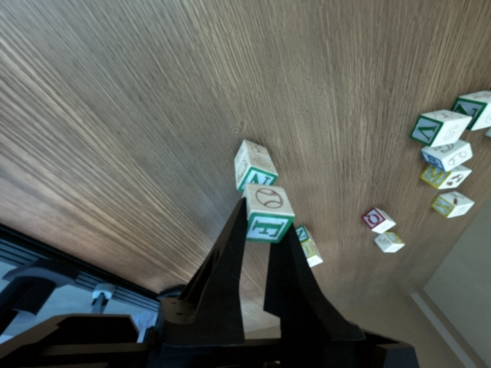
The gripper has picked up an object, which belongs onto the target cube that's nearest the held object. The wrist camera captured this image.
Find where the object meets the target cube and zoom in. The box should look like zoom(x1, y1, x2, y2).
zoom(160, 120, 290, 250)
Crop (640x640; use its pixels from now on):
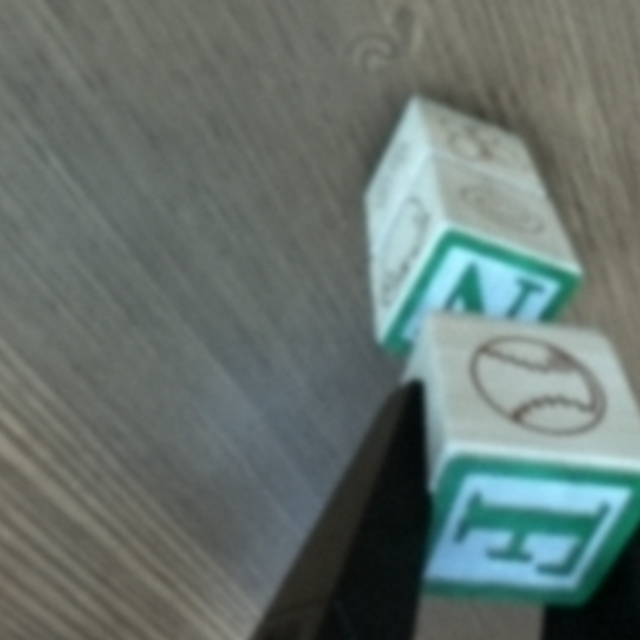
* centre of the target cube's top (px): (479, 312)
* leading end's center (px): (489, 387)
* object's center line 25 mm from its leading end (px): (518, 510)
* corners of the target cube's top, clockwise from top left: (445, 228), (584, 277), (508, 384), (378, 347)
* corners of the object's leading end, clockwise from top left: (425, 304), (605, 330), (543, 456), (382, 439)
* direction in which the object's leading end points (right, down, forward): [-0.10, -0.62, 0.78]
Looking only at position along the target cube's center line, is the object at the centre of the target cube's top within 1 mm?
no
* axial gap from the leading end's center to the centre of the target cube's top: 25 mm
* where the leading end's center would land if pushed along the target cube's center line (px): (466, 295)
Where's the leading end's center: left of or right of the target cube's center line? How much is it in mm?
left, 2 mm
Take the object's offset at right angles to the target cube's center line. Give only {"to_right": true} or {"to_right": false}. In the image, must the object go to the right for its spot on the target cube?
{"to_right": true}
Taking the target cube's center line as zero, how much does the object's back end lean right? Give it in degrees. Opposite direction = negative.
-1
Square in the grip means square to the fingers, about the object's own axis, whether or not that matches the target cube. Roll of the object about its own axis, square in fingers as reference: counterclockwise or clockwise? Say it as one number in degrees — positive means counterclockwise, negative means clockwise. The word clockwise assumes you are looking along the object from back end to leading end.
+12
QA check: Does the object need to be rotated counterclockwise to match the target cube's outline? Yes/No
No
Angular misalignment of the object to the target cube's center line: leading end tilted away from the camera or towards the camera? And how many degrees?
0°
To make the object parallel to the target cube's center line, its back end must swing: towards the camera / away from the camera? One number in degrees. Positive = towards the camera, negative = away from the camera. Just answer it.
0
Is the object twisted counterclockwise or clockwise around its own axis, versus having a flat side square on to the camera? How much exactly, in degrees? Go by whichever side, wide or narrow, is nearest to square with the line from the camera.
clockwise, 27°
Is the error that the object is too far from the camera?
No
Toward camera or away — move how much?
5 mm away from the camera.
